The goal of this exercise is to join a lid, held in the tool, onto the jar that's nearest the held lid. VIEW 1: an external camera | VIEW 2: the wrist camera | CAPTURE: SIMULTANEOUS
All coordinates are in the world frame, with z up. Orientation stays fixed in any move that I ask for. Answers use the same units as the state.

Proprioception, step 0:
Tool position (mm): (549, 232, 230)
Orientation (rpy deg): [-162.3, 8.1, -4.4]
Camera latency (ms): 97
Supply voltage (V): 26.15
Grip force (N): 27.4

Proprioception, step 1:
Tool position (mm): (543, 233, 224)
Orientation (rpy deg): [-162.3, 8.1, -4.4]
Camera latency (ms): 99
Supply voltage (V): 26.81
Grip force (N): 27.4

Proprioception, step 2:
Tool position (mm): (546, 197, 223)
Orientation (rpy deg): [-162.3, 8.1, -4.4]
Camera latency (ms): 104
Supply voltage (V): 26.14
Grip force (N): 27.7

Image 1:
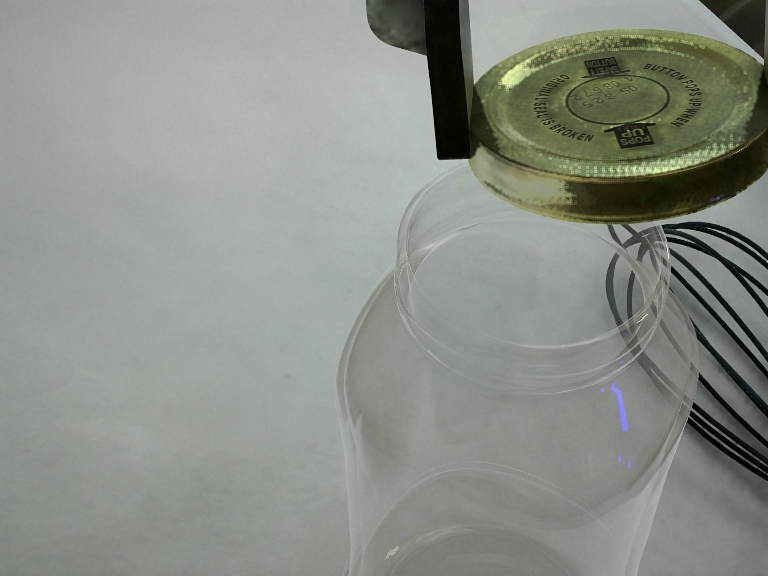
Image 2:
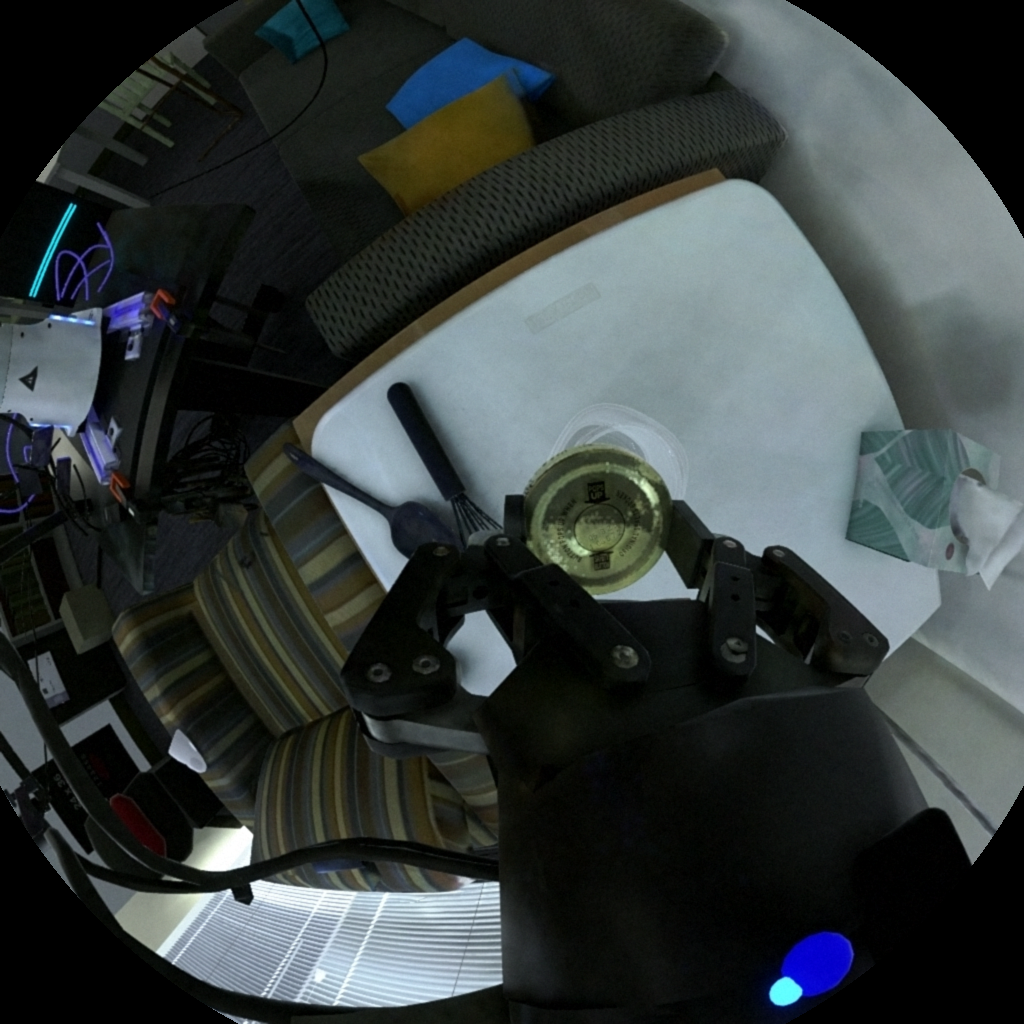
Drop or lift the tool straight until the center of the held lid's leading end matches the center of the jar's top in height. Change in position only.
(0, 0, -19)

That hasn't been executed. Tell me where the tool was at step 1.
(543, 233, 224)
